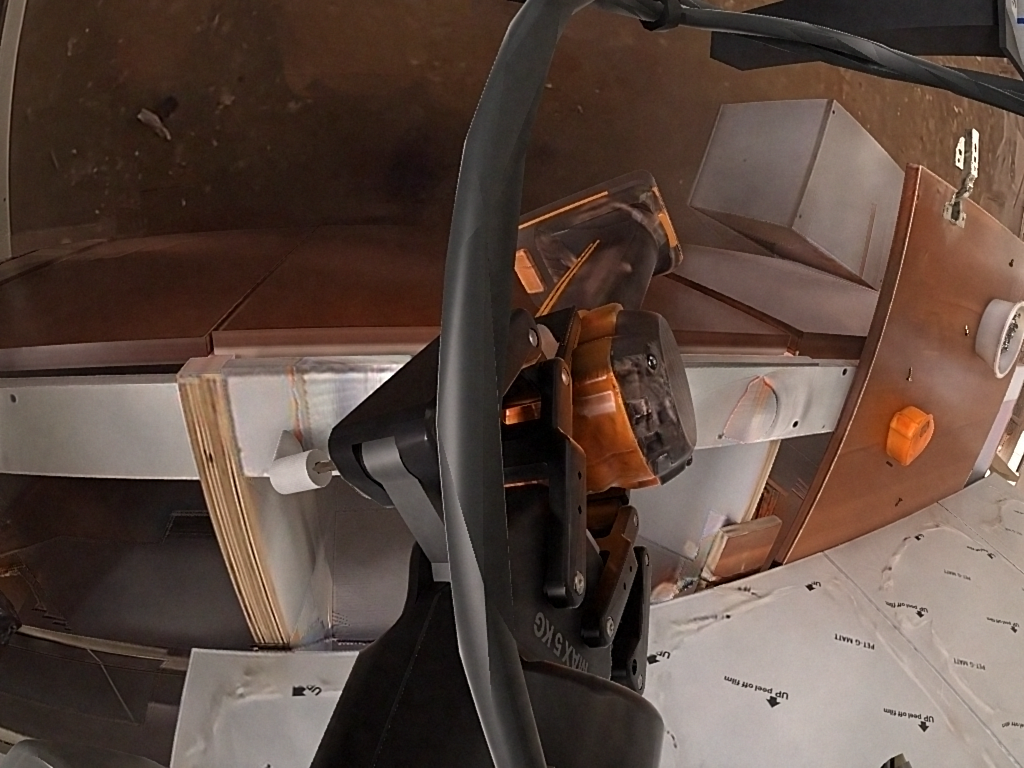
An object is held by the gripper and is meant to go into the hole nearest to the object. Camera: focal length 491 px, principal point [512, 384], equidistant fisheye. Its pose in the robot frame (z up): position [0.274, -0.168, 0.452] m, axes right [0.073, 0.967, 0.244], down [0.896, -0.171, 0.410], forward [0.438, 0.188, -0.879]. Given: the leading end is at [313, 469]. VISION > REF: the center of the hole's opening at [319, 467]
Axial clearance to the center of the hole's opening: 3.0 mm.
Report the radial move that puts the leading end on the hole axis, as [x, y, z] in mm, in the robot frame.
[3.4, 4.2, -6.0]

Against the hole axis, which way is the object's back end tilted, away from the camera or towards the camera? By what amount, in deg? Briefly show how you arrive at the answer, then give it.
If it were straight, the object would be seen about 45° from end-on
It's seen about 39° from end-on
Its back end leans 45 - 39 = 6° towards the camera, so its leading end points away from the camera
Answer: towards, 6°

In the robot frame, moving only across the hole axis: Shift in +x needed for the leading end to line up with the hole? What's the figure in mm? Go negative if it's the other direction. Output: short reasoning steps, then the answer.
Move down in the image ≈ 0.1 mm, along [0.85, 0.06, 0.52]
Move away from the camera ≈ 8.1 mm, along [0.42, 0.51, -0.75]
x: 0.1 × 0.85 + 8.1 × 0.42 = 3.5 mm
Answer: 3.5

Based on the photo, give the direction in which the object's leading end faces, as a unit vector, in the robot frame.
[0.35, -0.79, -0.50]

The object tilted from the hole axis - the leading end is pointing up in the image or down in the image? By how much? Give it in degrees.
up, 1°

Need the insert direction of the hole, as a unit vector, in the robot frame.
[0.31, -0.86, -0.41]

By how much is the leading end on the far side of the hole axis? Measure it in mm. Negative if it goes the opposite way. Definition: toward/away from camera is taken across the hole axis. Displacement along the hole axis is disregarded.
-8.1

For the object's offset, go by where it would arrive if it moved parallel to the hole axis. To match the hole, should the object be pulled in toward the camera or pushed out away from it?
Pushed out
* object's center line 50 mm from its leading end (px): [375, 455]
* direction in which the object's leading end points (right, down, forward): [-0.86, 0.25, 0.44]
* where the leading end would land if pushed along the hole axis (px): [309, 470]
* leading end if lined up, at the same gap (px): [323, 467]
